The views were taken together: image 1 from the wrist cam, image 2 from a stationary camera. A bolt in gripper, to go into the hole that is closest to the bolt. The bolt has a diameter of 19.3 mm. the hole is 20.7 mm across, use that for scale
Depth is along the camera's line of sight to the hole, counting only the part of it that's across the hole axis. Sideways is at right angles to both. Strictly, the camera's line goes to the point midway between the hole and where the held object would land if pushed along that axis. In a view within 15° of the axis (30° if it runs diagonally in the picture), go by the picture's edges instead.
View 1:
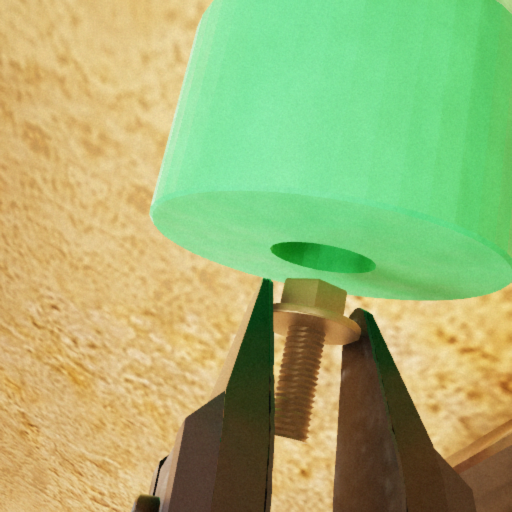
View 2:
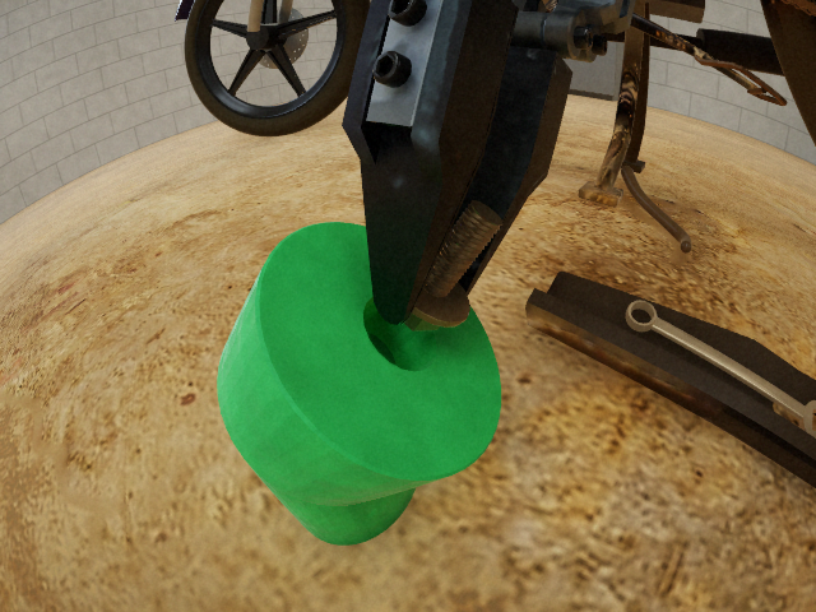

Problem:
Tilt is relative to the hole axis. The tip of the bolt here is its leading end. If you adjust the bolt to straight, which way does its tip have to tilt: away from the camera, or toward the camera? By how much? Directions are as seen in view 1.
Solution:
Toward the camera, 9 degrees

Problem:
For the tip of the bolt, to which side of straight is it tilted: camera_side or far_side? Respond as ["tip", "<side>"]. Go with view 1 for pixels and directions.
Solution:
["tip", "far_side"]

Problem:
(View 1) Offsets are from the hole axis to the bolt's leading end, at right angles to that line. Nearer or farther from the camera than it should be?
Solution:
nearer

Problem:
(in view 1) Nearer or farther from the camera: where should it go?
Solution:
farther
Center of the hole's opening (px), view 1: (322, 258)
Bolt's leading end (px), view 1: (314, 289)
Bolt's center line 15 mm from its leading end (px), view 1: (300, 366)
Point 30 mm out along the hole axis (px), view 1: (294, 415)
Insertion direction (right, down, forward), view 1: [0.20, -0.95, 0.22]
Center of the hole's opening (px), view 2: (402, 330)
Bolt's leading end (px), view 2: (413, 311)
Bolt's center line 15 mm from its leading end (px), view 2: (450, 261)
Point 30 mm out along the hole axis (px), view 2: (495, 248)
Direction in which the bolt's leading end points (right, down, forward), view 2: [-0.48, 0.65, 0.59]
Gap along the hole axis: 6.6 mm
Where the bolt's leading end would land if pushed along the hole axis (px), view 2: (395, 326)
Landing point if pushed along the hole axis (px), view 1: (320, 256)

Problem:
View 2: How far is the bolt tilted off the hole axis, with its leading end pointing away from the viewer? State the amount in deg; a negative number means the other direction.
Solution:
1
